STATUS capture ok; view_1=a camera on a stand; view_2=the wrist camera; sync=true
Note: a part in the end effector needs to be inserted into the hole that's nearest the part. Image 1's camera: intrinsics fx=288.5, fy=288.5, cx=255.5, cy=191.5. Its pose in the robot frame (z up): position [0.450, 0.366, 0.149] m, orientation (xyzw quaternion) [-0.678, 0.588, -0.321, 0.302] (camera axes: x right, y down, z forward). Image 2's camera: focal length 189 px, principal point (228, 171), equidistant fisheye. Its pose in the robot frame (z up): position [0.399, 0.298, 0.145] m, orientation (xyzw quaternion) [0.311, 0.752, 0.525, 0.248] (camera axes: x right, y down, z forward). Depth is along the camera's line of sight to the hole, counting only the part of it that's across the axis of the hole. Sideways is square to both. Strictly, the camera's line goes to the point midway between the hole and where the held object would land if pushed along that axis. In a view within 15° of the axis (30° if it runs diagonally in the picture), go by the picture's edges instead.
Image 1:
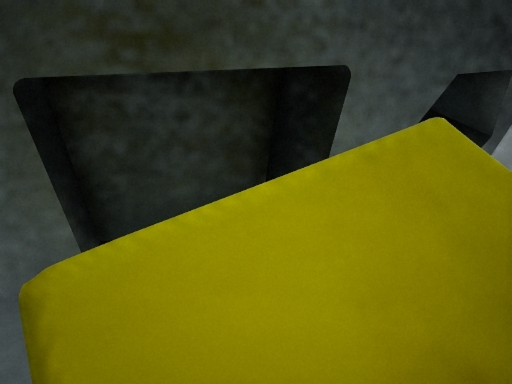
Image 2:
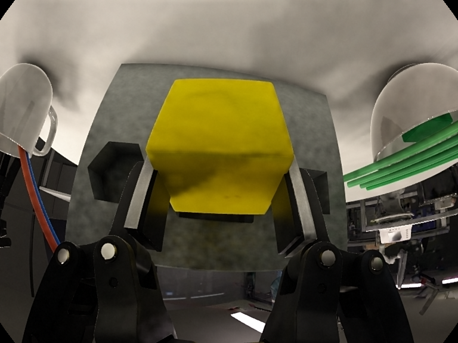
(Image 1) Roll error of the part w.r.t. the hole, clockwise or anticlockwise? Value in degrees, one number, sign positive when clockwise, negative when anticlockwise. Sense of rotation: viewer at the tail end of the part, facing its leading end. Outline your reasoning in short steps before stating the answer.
Across its leading end, its midline runs from (95, 347) to (354, 207)
Matched to the hole, that would run from (94, 346) to (353, 208)
So it's rolled about 1° anticlockwise
Answer: -1
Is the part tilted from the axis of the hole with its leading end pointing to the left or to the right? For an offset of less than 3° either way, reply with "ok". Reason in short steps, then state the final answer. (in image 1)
Leading end at (257, 259)
10 mm back along its center line: (293, 315)
If it were straight, that would be at (290, 311)
The difference has a component of 1.3 px to the right
At about 6.92 px/mm, that's 1.3 / 6.92 = 0.2 mm
Its tail end leans asin(0.2 / 10) = 1° that way, so its leading end points to the left
Answer: ok
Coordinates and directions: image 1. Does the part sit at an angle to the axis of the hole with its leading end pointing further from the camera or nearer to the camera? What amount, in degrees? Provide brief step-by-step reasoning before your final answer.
If it were straight, the part would be seen about 58° from end-on
It's seen about 76° from end-on
Its tail end leans 76 - 58 = 18° further from the camera, so its leading end points nearer to the camera
Answer: Nearer, 18°
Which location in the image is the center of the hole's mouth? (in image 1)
(221, 203)
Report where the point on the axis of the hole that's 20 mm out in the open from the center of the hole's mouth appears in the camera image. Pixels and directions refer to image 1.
(271, 282)
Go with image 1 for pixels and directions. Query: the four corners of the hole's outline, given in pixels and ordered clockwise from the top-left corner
(7, 79), (355, 63), (302, 250), (110, 321)
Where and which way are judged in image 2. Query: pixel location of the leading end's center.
(220, 175)
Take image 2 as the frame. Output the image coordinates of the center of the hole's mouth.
(217, 182)
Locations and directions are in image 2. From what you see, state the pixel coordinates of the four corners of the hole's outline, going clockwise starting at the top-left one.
(185, 143), (254, 152), (253, 223), (175, 217)
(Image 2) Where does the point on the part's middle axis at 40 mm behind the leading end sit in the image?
(220, 123)
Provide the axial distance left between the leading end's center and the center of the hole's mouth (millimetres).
15.1 mm
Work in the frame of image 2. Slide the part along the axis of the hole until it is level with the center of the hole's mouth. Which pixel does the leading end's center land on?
(217, 182)
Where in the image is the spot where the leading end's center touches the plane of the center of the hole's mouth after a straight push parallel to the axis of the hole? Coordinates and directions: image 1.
(222, 204)
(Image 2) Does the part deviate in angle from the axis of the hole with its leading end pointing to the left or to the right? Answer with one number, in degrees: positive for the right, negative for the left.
13
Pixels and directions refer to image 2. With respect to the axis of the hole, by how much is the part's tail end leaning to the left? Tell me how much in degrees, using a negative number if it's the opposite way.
13
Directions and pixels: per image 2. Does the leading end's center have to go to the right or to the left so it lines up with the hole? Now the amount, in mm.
Right, 0.3 mm
